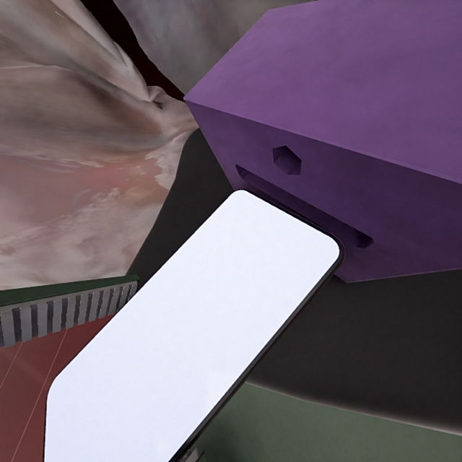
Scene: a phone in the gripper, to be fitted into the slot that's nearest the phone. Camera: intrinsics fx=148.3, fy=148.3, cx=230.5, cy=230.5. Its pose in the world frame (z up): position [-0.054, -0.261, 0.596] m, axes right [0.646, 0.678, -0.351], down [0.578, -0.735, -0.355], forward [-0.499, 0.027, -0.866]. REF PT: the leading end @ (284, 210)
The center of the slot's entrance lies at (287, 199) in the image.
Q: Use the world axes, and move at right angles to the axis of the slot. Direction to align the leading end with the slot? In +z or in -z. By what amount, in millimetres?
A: +z, 7.3 mm

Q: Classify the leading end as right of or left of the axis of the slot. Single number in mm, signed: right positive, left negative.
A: 2.8

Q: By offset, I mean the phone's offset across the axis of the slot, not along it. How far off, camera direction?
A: 6.7 mm too far from the camera.

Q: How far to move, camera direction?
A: 6.7 mm toward the camera.

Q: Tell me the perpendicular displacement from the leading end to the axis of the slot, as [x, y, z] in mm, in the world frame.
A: [-0.2, 0.0, 7.3]

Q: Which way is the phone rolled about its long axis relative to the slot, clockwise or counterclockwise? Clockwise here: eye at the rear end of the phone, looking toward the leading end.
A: Counterclockwise

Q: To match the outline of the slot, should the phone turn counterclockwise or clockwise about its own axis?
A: Clockwise

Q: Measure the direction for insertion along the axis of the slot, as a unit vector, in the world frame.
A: [0.00, 1.00, 0.00]

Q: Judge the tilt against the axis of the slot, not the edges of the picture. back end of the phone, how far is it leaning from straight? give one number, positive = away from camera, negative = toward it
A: -3°

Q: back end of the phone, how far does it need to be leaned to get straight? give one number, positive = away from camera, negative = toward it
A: +3°

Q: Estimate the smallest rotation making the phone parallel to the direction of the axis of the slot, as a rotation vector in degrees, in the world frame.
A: [3, 0, -1]

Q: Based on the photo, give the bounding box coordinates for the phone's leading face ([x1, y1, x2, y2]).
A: [246, 187, 342, 241]

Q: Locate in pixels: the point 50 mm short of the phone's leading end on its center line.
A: (221, 279)

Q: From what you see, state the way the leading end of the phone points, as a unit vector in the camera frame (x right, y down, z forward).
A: [0.68, -0.73, 0.08]

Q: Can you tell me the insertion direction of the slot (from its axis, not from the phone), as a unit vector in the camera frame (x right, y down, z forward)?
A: [0.68, -0.73, 0.03]

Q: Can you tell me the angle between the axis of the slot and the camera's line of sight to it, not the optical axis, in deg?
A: 66 degrees

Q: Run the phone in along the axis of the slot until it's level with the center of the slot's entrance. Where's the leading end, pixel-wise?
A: (287, 206)

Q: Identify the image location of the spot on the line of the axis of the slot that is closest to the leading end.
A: (283, 203)
